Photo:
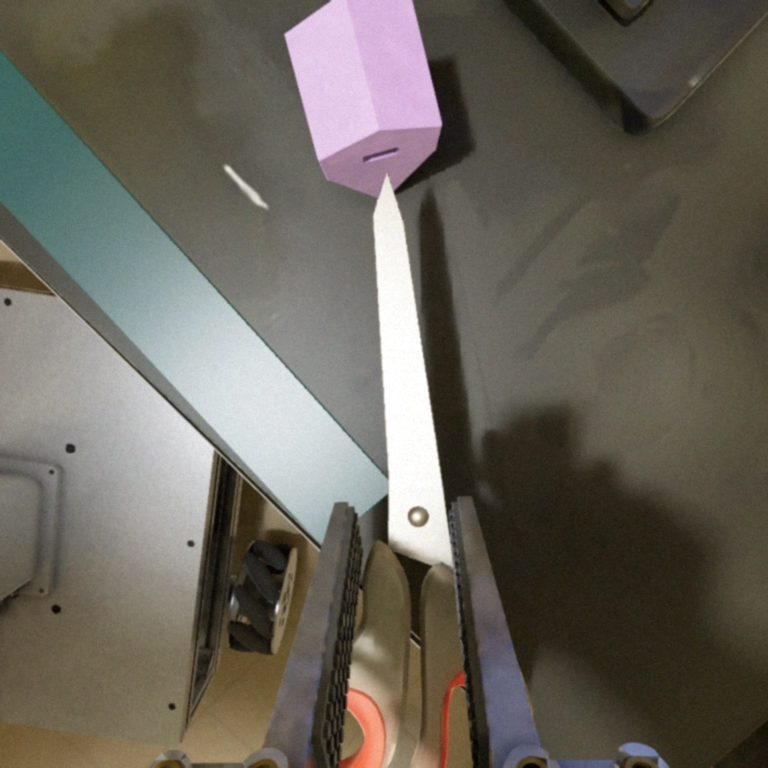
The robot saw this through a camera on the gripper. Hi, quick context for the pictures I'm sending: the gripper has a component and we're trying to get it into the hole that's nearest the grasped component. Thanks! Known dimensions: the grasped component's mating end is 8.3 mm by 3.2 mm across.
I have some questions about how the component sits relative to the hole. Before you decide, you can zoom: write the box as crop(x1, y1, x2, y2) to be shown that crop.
crop(310, 100, 490, 280)
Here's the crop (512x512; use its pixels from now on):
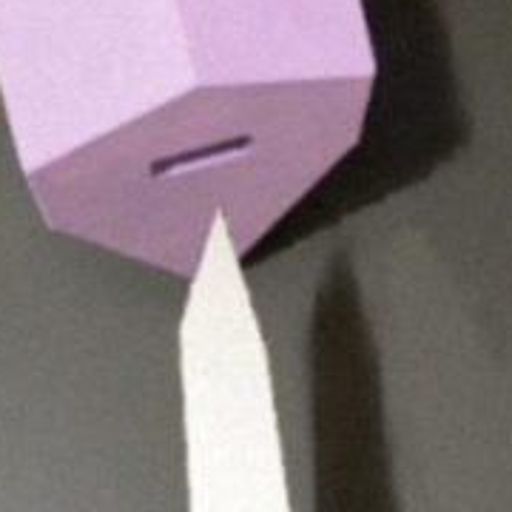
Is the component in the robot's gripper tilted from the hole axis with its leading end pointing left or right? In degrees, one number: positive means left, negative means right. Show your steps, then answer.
Leading end at (219, 203)
20 mm back along its center line: (224, 393)
If it were straight, that would be at (266, 386)
The difference has a component of 41.6 px left
At about 9.18 px/mm, that's 41.6 / 9.18 = 4.5 mm
Its rear end leans asin(4.5 / 20) = 13° that way, so its leading end points right
Final answer: -13
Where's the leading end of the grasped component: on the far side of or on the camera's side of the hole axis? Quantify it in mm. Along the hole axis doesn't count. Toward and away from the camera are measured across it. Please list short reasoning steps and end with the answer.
Leading end at (219, 203), hole at (201, 157)
Gap along the axis ≈ 5.9 mm
Pushed straight in, it lands at (205, 149)
Its miss has a component of 7.1 px towards the camera
Scale that way ≈ 2.92 px/mm
Offset = 7.1 / 2.92 = 2.4 mm
Final answer: 2.4 mm to the camera's side
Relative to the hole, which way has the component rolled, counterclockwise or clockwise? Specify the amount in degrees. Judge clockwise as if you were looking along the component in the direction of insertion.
3° counterclockwise
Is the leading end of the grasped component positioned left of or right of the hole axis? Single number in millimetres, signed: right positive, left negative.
0.6
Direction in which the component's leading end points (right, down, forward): [-0.03, -0.99, -0.11]
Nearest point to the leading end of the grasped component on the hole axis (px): (215, 211)
